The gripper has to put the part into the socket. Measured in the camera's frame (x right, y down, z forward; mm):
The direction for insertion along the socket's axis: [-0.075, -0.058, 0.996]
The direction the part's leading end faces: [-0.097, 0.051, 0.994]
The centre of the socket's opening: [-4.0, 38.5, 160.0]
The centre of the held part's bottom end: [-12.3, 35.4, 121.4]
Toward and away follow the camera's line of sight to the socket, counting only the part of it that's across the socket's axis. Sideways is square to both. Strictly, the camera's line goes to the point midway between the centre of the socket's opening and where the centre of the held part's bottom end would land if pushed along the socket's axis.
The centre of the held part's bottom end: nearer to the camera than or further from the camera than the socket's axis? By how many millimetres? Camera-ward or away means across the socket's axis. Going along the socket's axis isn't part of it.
5.8 mm nearer
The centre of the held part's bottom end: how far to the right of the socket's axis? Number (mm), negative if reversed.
-10.9
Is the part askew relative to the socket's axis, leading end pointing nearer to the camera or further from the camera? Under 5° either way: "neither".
Further
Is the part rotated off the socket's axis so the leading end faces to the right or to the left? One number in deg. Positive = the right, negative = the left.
-2
